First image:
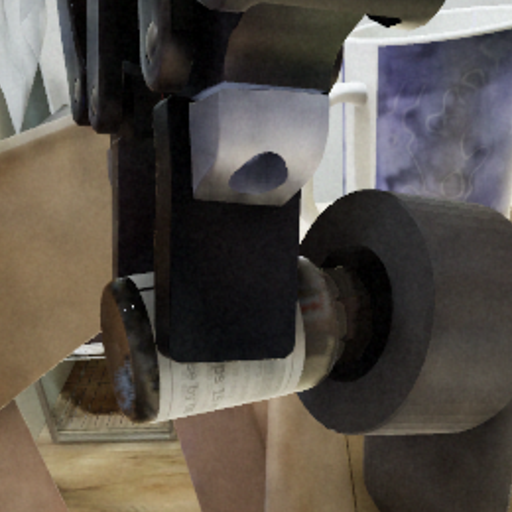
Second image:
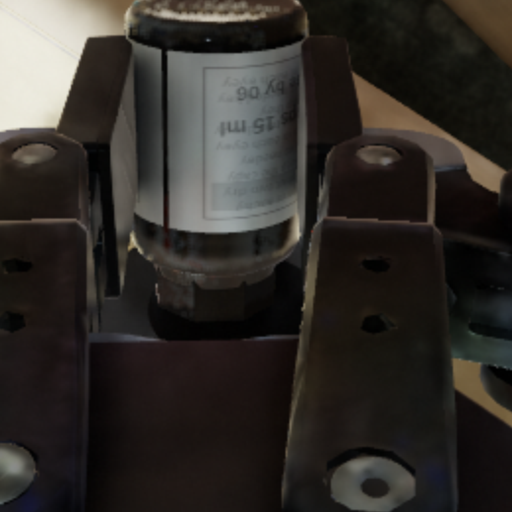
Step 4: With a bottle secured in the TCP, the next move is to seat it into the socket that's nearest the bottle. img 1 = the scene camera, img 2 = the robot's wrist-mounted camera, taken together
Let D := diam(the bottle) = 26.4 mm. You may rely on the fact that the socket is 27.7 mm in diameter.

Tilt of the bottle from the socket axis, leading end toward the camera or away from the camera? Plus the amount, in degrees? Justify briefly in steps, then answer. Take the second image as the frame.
Leading end at (214, 294)
30 mm back along its center line: (215, 111)
If it were straight, that would be at (203, 129)
The difference has a component of 21.1 px away from the camera
At about 3.44 px/mm, that's 21.1 / 3.44 = 6.1 mm
Its rear end leans asin(6.1 / 30) = 12° that way, so its leading end points toward the camera
Final answer: Toward, 12°
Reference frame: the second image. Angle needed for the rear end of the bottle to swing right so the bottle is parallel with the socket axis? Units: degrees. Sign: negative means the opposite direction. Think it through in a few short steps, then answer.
Leading end at (214, 294)
30 mm back along its center line: (215, 111)
If it were straight, that would be at (203, 129)
The difference has a component of 13.2 px right
At about 6.9 px/mm, that's 13.2 / 6.9 = 1.9 mm
Its rear end leans asin(1.9 / 30) = 4° that way, so its leading end points left
Final answer: -4
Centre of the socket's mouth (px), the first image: (345, 313)
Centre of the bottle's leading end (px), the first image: (344, 313)
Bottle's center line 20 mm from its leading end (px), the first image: (250, 330)
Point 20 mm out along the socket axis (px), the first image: (256, 308)
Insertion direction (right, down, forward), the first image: [0.94, 0.01, 0.35]
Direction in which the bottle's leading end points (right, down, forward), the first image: [0.95, -0.18, 0.26]
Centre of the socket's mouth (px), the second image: (235, 304)
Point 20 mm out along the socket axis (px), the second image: (228, 199)
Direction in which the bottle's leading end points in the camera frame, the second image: [0.00, 0.93, 0.38]
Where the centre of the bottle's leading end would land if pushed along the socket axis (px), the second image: (215, 306)
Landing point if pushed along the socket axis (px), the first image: (354, 313)
